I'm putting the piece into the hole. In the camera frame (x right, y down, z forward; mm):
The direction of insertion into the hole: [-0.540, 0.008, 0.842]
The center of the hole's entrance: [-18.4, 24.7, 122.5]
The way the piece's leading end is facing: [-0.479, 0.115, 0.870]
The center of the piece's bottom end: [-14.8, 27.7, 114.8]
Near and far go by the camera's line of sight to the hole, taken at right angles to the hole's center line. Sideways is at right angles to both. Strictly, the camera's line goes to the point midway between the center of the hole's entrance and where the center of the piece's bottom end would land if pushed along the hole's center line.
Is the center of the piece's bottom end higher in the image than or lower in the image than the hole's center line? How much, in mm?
3 mm lower
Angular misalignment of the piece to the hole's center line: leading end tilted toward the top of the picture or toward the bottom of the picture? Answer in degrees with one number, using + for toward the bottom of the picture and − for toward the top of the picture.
4
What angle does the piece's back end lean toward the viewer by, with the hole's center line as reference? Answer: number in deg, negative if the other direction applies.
6
